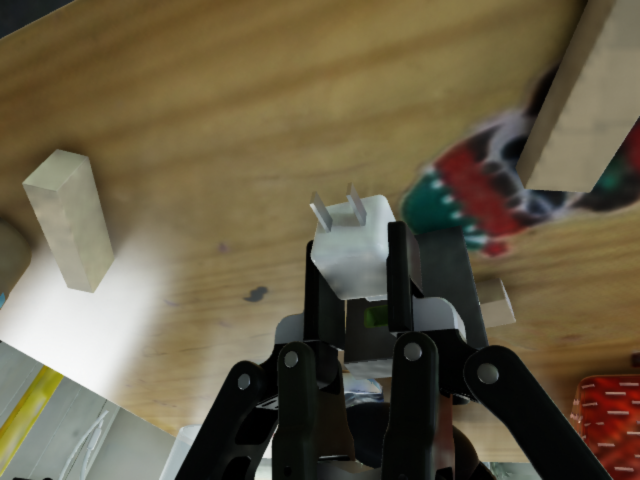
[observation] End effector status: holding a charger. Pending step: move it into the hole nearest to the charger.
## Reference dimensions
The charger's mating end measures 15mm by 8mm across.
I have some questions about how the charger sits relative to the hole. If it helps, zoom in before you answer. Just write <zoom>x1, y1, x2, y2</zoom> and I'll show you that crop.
<zoom>300, 190, 470, 360</zoom>
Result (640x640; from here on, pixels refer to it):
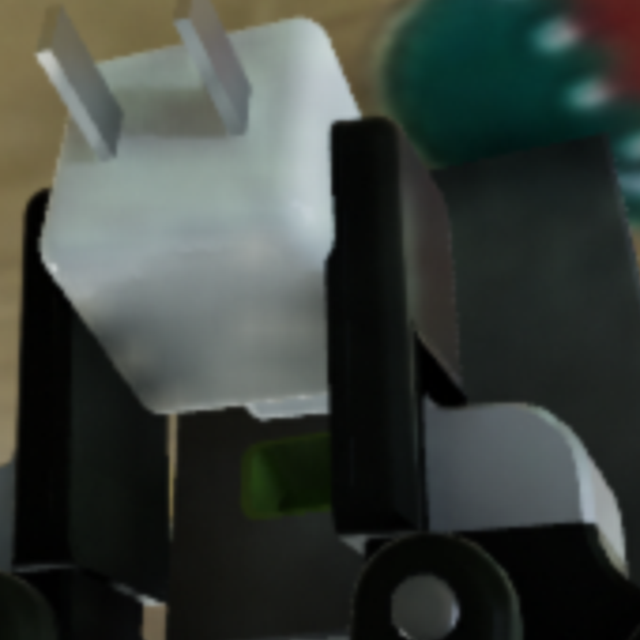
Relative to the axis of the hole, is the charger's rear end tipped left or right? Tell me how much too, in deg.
left, 1°
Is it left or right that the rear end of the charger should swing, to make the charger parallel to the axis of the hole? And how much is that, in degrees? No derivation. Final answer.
right, 1°
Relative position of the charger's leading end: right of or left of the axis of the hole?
right
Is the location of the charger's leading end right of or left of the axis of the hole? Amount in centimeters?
right, 0.4 cm
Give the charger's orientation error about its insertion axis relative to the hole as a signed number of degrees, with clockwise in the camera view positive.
4°
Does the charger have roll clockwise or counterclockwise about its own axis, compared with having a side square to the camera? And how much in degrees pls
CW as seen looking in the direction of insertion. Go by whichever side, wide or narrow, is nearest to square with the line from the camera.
clockwise, 25°
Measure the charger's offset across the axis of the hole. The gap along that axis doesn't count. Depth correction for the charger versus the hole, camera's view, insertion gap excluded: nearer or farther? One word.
nearer
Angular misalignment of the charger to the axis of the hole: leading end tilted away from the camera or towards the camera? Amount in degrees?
0°
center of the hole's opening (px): (318, 471)
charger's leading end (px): (318, 389)
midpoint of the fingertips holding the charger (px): (234, 189)
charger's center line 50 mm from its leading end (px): (146, 70)
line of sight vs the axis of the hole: 36°
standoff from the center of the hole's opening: 0.9 cm
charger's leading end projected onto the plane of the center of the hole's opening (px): (342, 436)
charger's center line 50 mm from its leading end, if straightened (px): (153, 63)
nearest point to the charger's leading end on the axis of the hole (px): (294, 425)
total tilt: 1°
